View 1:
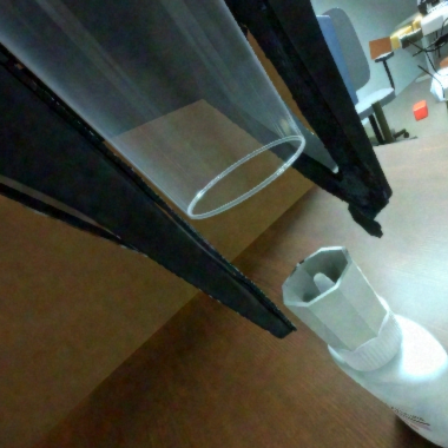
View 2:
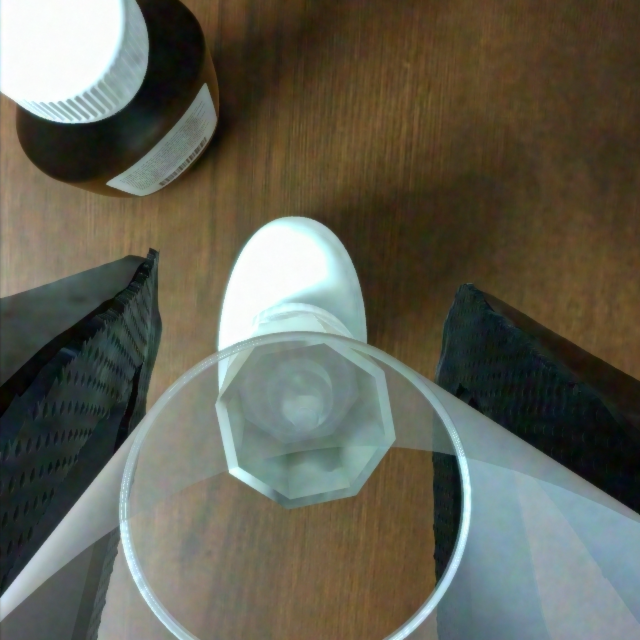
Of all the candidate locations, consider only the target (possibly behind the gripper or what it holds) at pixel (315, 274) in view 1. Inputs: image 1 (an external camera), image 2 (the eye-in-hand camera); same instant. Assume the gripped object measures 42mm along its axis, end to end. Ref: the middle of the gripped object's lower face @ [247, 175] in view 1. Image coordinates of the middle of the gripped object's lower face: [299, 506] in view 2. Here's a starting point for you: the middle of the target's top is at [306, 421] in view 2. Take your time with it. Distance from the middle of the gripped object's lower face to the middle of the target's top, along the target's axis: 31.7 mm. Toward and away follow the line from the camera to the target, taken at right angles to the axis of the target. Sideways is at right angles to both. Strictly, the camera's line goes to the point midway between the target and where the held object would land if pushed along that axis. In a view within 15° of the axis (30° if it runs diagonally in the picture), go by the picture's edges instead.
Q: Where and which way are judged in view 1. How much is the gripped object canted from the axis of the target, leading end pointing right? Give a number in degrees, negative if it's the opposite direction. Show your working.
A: Leading end at [247, 175]
20 mm back along its center line: [165, 72]
If it were straight, that would be at [165, 74]
The difference has a component of 1.1 px right
At about 5.72 px/mm, that's 1.1 / 5.72 = 0.2 mm
Its tail end leans asin(0.2 / 20) = 1° that way, so its leading end points left
Final answer: -1
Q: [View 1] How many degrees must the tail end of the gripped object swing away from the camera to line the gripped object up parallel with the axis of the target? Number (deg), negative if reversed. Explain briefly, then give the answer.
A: If it were straight, the gripped object would be seen about 81° from end-on
It's seen about 78° from end-on
Its tail end leans 81 - 78 = 3° toward the camera, so its leading end points away from the camera
Final answer: 3
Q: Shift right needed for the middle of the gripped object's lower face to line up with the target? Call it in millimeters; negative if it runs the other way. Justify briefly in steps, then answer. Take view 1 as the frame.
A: Leading end at [247, 175], target at [315, 274]
Gap along the axis ≈ 31.7 mm
Pushed straight on, it lands at [323, 268]
Its miss has a component of 9.5 px right
Scale that way ≈ 3.28 px/mm
Offset = 9.5 / 3.28 = 2.9 mm
Final answer: -2.9
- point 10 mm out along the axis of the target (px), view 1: [295, 250]
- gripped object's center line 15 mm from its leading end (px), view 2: [314, 591]
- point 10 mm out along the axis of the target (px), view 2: [311, 444]
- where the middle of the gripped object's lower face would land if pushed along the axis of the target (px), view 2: [288, 413]
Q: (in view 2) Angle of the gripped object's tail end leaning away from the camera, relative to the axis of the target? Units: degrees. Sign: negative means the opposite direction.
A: -3
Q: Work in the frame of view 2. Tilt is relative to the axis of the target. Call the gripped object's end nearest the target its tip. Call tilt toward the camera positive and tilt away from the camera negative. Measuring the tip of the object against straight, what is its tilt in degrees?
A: -3°
